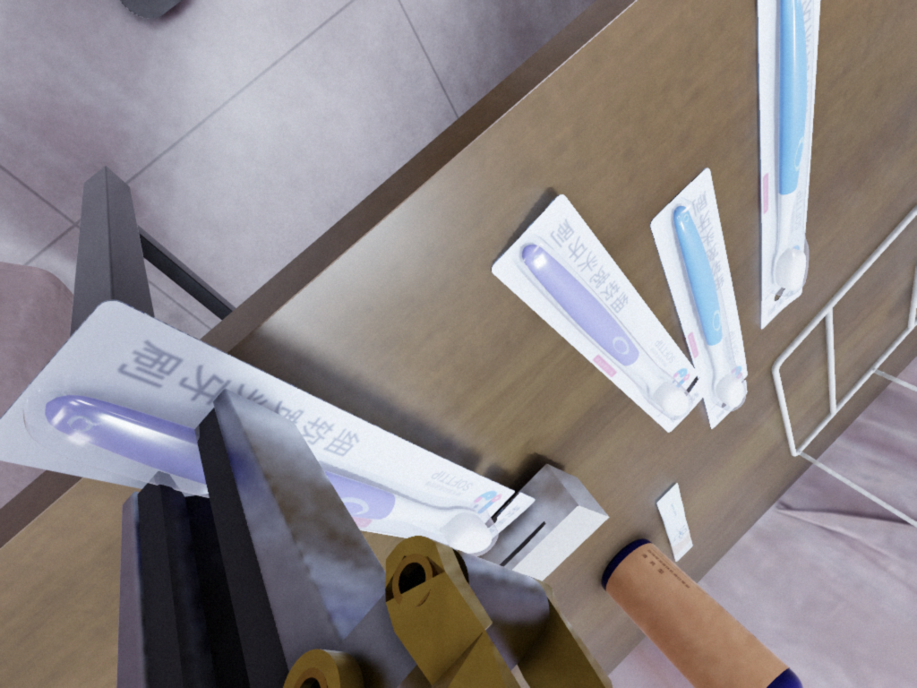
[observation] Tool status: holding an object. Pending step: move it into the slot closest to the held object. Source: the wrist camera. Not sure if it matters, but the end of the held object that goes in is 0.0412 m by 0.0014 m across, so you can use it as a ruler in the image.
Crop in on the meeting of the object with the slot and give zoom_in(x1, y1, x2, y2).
zoom_in(200, 278, 610, 688)
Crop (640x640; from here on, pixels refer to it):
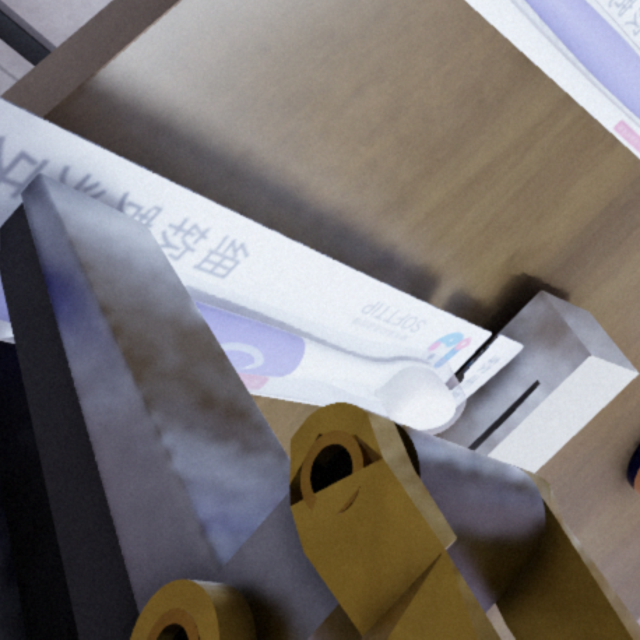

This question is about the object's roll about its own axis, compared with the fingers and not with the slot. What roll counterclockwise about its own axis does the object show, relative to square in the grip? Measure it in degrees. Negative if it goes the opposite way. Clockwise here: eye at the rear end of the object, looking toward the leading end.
-8

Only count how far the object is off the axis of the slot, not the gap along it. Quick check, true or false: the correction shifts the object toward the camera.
True

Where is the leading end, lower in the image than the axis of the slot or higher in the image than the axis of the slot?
Higher

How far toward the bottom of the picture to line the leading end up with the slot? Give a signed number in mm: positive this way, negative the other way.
+11.3

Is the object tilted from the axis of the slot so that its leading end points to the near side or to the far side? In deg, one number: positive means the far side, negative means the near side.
+9

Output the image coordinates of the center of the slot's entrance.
[496, 424]

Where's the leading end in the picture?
[481, 384]

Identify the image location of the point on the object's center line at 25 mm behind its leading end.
[449, 374]

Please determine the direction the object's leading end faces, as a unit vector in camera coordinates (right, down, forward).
[0.48, 0.40, 0.78]

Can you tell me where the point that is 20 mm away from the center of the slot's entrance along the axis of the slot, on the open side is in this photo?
[463, 417]

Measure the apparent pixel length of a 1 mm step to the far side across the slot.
2.5

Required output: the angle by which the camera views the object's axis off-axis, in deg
25

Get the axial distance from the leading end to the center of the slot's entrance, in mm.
3.4

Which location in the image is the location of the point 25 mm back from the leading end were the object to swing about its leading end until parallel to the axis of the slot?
[438, 373]
